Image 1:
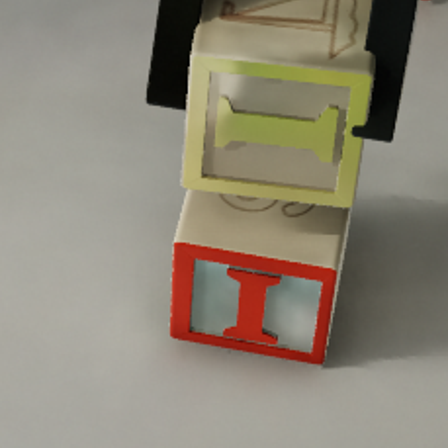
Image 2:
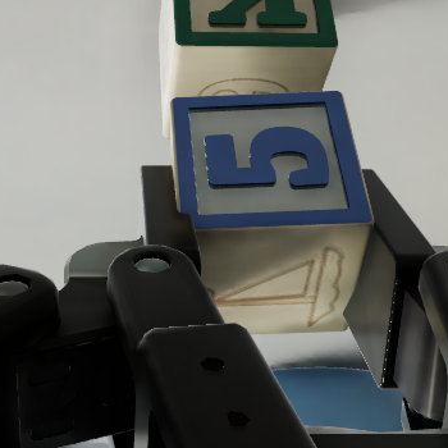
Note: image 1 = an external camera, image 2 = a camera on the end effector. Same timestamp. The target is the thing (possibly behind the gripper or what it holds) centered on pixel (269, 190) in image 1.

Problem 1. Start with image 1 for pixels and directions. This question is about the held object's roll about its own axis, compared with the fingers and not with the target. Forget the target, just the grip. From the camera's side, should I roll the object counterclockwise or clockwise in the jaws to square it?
clockwise

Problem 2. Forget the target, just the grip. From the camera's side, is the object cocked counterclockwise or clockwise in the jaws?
counterclockwise

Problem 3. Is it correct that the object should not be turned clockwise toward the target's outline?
No

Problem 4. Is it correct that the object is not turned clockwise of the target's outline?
Yes

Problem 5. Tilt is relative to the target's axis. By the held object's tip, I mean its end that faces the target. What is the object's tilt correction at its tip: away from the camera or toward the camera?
The tip needs 9° away from the camera.
